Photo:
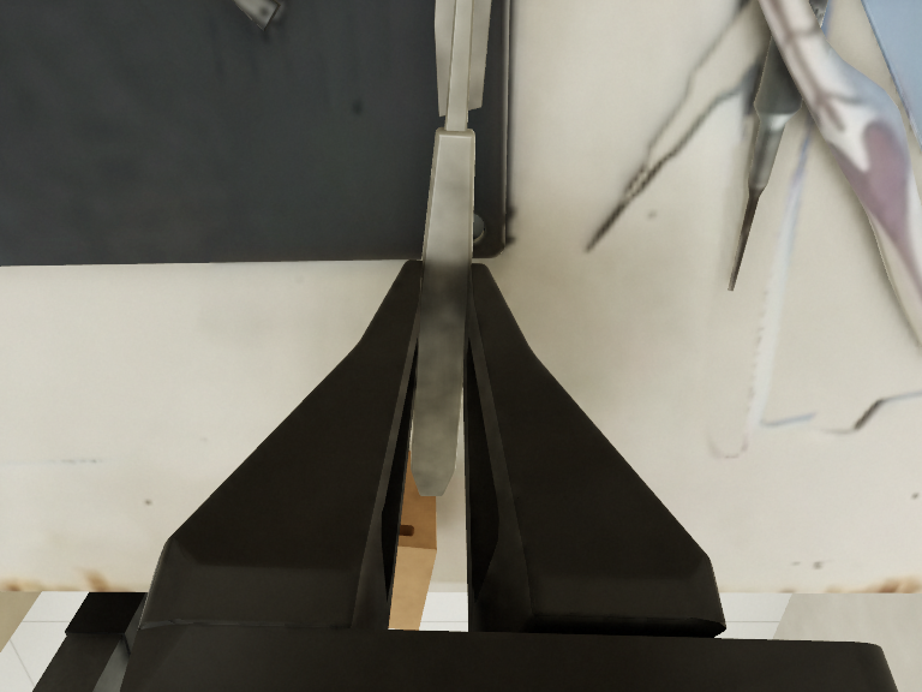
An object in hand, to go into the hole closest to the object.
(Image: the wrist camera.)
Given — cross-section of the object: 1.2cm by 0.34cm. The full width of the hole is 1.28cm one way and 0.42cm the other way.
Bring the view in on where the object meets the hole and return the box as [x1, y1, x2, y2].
[320, 340, 560, 580]
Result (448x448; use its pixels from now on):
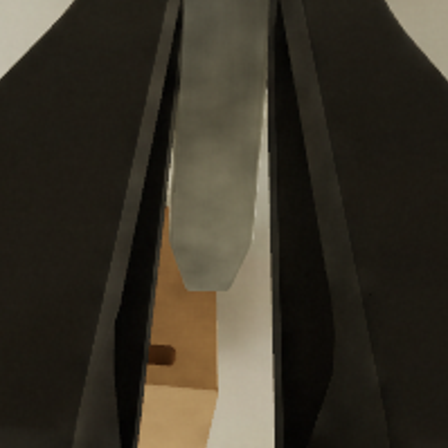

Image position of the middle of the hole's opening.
(134, 352)

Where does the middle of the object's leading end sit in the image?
(207, 285)

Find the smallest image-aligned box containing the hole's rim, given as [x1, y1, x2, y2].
[93, 339, 176, 365]

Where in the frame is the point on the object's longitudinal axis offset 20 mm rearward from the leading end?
(213, 192)

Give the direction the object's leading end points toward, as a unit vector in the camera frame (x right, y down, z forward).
[-0.07, 0.79, 0.61]

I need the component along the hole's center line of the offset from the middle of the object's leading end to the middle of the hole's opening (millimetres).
16.0

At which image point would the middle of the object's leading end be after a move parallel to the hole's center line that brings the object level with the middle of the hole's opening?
(191, 361)

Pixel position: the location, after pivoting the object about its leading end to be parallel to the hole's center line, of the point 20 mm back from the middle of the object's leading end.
(230, 178)

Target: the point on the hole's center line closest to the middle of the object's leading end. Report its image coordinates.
(148, 275)

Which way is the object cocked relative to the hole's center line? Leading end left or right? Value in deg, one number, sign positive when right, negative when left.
6

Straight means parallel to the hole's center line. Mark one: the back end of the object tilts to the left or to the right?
left

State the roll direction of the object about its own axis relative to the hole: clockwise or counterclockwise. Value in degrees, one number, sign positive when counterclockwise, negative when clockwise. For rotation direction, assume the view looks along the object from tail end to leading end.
1

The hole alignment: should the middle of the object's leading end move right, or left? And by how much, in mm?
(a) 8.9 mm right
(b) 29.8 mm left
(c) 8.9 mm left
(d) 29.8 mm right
c

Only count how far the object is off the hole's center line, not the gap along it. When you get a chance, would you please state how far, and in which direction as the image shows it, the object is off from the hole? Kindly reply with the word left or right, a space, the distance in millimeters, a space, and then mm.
right 8.9 mm

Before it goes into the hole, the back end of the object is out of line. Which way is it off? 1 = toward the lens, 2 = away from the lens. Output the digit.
1

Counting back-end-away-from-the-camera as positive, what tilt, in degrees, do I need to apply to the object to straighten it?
10 degrees
